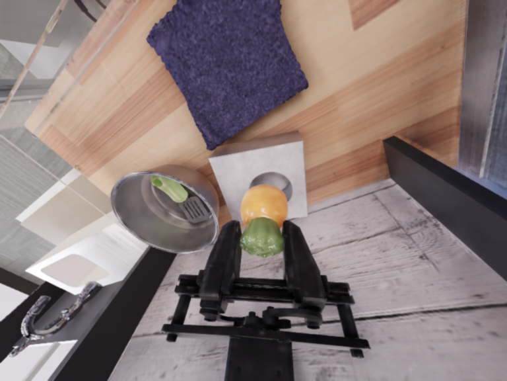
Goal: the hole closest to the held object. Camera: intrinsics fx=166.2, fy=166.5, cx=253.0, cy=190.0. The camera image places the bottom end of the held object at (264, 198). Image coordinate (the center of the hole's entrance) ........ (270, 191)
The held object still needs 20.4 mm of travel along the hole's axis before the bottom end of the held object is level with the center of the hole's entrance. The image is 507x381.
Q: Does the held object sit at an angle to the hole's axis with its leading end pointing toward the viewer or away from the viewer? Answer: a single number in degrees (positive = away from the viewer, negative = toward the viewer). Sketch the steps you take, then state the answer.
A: Leading end at (264, 198)
50 mm back along its center line: (262, 253)
If it were straight, that would be at (261, 246)
The difference has a component of 8.3 px away from the viewer
At about 0.97 px/mm, that's 8.3 / 0.97 = 8.6 mm
Its rear end leans asin(8.6 / 50) = 10° that way, so its leading end points toward the viewer
Answer: -10

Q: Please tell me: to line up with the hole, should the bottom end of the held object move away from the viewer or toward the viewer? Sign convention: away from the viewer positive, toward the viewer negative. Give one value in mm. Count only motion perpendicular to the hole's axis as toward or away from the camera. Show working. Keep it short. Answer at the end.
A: Leading end at (264, 198), hole at (270, 191)
Gap along the axis ≈ 20.4 mm
Pushed straight in, it lands at (265, 186)
Its miss has a component of 5.2 px toward the viewer
Scale that way ≈ 0.85 px/mm
Offset = 5.2 / 0.85 = 6.1 mm
Answer: +6.1
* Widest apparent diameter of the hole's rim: 44 px
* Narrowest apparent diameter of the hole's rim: 37 px
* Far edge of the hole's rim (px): (269, 208)
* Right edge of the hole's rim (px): (293, 192)
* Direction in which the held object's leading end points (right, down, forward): [0.09, -0.69, 0.72]
